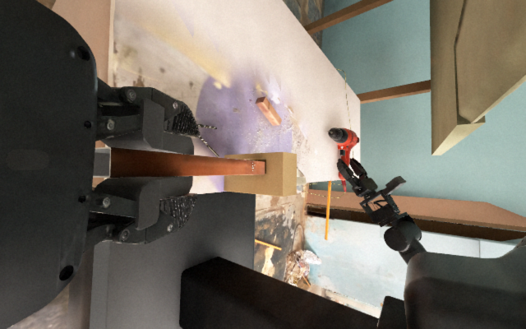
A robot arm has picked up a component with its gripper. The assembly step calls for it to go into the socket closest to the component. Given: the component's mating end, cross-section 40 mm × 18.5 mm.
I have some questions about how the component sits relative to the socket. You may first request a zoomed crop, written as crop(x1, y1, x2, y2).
crop(160, 100, 320, 260)
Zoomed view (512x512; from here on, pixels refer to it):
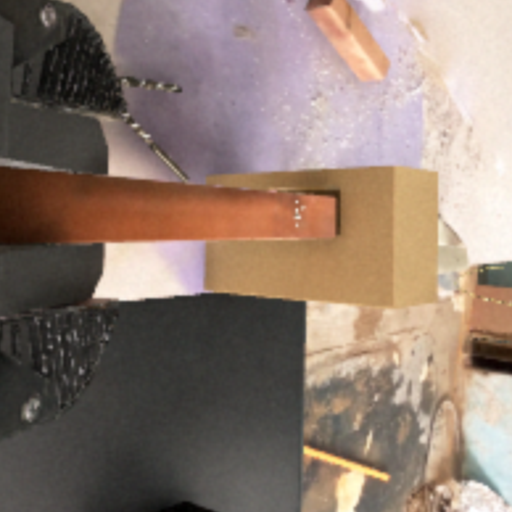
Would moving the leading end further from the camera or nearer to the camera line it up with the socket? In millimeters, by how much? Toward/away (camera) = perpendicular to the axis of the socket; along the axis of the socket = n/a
Further, 2.0 mm
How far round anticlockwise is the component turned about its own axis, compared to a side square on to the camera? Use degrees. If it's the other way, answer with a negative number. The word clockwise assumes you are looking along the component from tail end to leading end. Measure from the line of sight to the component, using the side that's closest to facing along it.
2
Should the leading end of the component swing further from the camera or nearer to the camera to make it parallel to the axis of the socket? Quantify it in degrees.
Nearer, 8°
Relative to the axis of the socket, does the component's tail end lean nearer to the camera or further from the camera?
Nearer
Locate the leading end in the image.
(297, 217)
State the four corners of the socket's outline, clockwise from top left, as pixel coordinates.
(267, 188), (340, 185), (340, 236), (266, 234)
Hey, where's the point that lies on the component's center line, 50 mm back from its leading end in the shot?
(231, 215)
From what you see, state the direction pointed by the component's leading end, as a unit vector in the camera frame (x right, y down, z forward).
[0.48, 0.03, 0.88]
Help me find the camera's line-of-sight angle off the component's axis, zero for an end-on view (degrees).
31°
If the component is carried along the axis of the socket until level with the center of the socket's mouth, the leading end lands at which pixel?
(305, 217)
